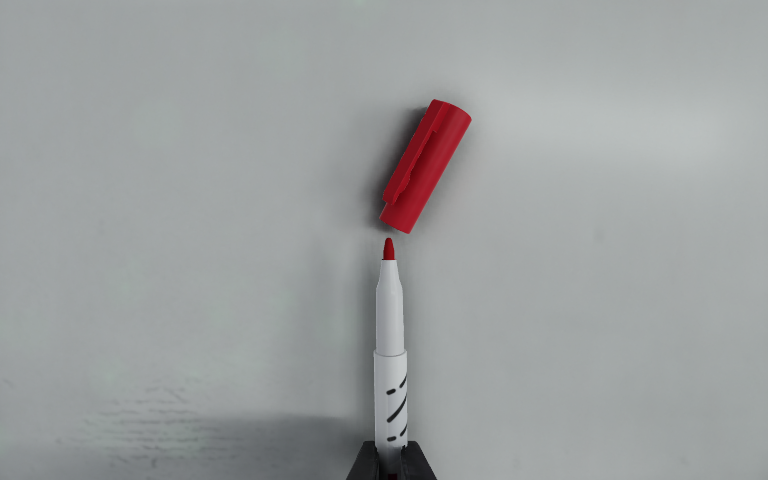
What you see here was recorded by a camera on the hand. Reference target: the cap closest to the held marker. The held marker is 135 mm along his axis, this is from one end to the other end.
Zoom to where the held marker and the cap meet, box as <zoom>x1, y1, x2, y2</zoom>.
<zoom>310, 180, 460, 330</zoom>
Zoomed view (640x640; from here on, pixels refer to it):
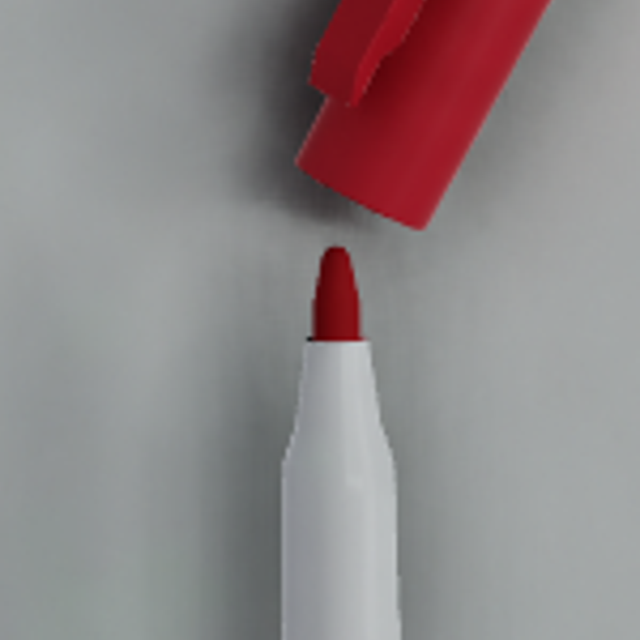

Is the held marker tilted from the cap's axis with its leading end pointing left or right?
Left

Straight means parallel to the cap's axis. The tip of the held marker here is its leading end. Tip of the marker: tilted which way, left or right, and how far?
28.0° to the left

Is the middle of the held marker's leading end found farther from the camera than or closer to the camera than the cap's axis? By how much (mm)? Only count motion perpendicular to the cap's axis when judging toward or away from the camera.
Unclear from this view: somewhere between 16.0 mm closer and 2.0 mm farther. I'd look again from closer, or from another side.

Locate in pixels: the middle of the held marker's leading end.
[335, 245]

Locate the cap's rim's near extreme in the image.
[356, 202]

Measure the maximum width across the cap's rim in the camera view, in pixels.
127

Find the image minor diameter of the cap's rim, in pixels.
10

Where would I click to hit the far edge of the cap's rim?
[361, 193]

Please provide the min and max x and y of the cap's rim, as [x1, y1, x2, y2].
[302, 168, 415, 227]

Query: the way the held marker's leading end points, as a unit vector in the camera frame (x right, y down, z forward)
[-0.01, -0.99, -0.10]

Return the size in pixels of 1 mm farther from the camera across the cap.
1.0

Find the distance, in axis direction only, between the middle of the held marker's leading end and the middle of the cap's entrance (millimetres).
3.2

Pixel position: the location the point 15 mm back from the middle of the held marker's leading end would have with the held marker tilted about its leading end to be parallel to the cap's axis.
[239, 430]

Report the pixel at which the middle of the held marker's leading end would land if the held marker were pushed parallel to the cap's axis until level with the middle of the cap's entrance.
[356, 204]
